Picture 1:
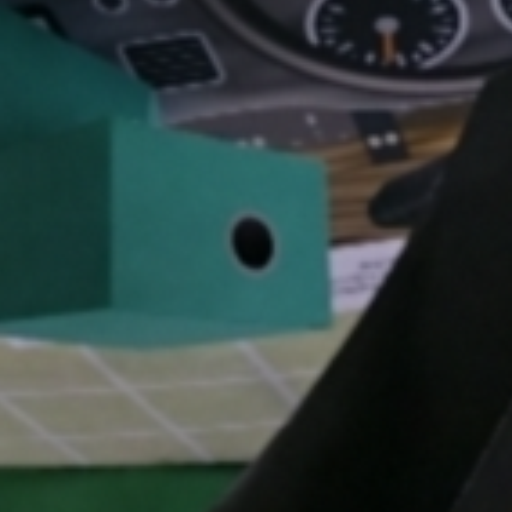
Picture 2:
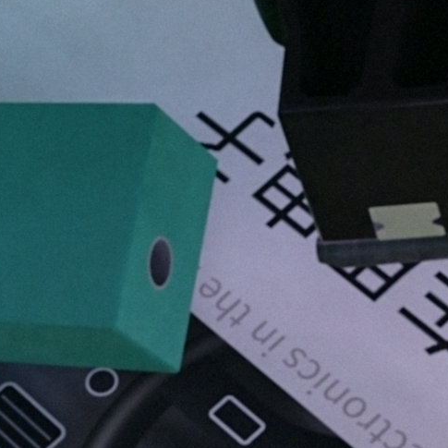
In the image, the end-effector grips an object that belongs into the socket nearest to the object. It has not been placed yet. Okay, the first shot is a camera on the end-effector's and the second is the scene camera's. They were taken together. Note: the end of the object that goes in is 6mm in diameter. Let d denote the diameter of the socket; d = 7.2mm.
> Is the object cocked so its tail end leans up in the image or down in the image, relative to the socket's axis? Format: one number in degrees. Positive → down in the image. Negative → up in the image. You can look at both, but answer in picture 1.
-7
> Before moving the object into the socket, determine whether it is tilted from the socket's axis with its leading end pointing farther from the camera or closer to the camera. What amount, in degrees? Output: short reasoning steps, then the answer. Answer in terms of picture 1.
Leading end at [381, 212]
10 mm back along its center line: [436, 187]
If it were straight, that would be at [448, 196]
The difference has a component of 7.8 px closer to the camera
At about 6.01 px/mm, that's 7.8 / 6.01 = 1.3 mm
Its tail end leans asin(1.3 / 10) = 7° that way, so its leading end points farther from the camera
Final answer: 7° farther
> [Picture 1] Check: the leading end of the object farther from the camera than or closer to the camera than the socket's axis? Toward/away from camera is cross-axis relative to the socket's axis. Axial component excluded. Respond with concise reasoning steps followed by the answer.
Picture 1: leading end at [381, 212], socket at [253, 243]
Picture 2: leading end at [319, 249], socket at [160, 263]
Let g be the gap along the axis, d the offset away from picture 1's camera, and s the offset downward in picture 1
s ≈ -0.3 mm
In picture 1 it looks 14.8 mm out along the axis: 0.66 g + 0.75 d = 14.8
In picture 2 it looks 23.3 mm out along the axis: 0.89 g - 0.02 d - 0.45 s = 23.3
Solving: g = 26.0 mm, d = -3.1 mm
Final answer: closer
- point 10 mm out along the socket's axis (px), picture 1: [305, 232]
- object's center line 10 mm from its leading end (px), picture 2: [386, 243]
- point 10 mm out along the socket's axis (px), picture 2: [219, 265]
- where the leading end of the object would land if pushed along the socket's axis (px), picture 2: [162, 243]
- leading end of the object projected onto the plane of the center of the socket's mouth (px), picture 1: [235, 244]
